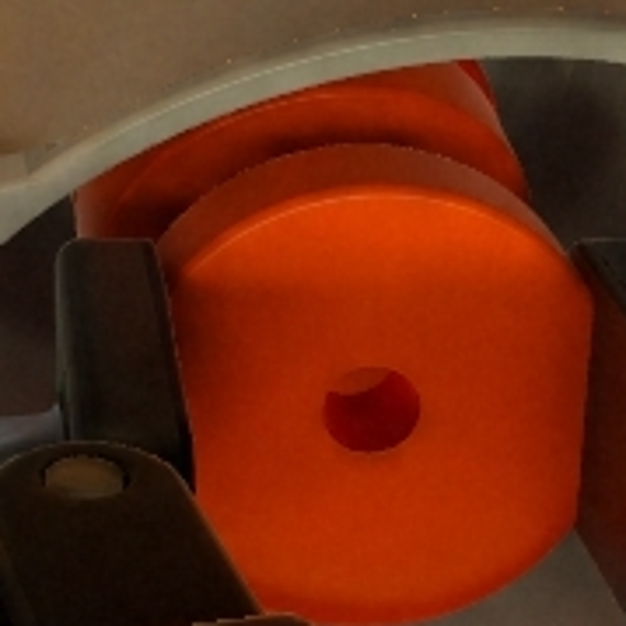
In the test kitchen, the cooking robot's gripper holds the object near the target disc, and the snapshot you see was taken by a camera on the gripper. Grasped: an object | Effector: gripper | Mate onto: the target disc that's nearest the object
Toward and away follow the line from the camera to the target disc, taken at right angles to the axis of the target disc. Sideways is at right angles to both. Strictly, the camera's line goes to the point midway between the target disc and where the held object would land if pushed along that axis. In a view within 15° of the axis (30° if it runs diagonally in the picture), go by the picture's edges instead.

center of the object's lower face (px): (347, 359)
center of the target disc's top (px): (313, 267)
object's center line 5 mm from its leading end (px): (357, 388)
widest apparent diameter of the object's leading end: 477 px
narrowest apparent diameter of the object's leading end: 422 px
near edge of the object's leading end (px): (274, 152)
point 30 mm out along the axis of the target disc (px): (410, 547)
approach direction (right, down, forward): [-0.08, -0.61, 0.79]
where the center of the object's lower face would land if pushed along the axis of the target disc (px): (315, 267)
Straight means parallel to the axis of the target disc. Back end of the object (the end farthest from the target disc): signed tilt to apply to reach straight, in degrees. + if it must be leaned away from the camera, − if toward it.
20°
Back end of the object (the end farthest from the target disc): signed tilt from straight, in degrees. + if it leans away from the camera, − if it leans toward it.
-20°
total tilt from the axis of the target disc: 20 degrees
